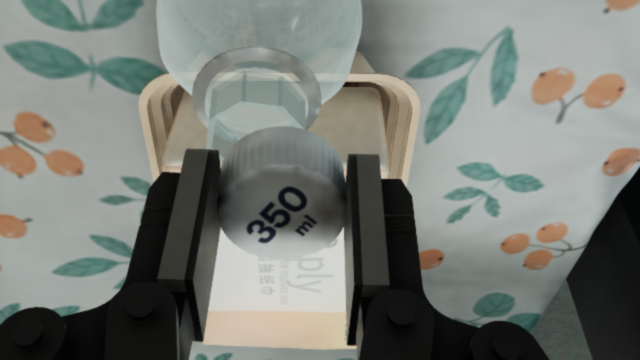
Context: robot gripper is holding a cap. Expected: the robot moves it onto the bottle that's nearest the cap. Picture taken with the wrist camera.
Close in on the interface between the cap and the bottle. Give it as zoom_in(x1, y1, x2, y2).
zoom_in(110, 40, 390, 320)
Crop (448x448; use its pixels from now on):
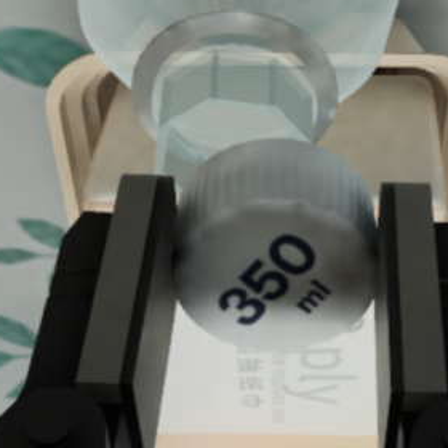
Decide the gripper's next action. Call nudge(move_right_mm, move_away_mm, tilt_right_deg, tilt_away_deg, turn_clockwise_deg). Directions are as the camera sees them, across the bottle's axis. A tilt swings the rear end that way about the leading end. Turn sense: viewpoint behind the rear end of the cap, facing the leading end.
nudge(-6.6, -6.7, 0, 7, 0)
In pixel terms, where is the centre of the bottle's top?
[232, 159]
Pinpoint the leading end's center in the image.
[276, 218]
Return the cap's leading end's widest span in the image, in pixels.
197 px
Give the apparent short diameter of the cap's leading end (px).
153 px
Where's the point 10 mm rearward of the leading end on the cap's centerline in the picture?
[276, 262]
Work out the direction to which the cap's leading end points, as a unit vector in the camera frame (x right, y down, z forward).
[-0.04, -0.63, 0.77]
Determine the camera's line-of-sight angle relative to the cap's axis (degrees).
39°
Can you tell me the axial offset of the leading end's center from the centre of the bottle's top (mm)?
5.4 mm
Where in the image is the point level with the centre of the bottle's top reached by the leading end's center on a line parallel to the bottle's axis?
[276, 192]
